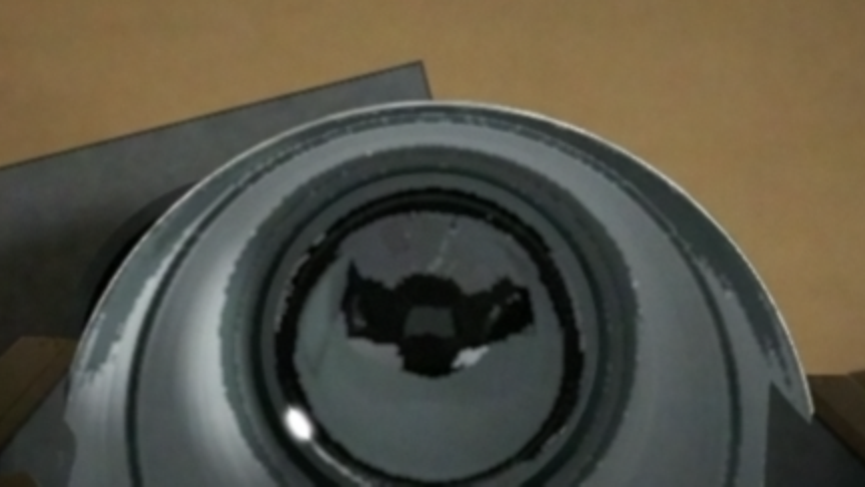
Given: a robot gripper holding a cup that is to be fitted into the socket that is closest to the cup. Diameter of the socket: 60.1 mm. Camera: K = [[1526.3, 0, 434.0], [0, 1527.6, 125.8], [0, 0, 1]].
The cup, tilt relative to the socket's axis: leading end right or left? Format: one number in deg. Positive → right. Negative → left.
-1

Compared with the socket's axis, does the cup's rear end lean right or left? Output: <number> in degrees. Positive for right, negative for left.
+1

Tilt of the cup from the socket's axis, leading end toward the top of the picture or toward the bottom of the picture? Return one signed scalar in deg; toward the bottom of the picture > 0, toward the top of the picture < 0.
-12

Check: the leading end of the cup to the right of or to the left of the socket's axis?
right

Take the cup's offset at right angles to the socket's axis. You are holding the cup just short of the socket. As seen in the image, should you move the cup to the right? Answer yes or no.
No

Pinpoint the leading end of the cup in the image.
(429, 340)

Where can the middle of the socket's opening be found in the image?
(243, 353)

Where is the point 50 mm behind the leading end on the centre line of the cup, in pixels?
(432, 394)

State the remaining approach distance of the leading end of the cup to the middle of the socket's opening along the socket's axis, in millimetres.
Hard to tell when looking along the axis: about 0 to 27 mm. A look from the side would help.

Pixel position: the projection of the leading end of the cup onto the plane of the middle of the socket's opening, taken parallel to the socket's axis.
(431, 349)

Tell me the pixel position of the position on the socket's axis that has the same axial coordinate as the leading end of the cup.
(225, 344)

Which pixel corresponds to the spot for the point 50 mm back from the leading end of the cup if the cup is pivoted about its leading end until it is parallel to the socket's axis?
(423, 309)
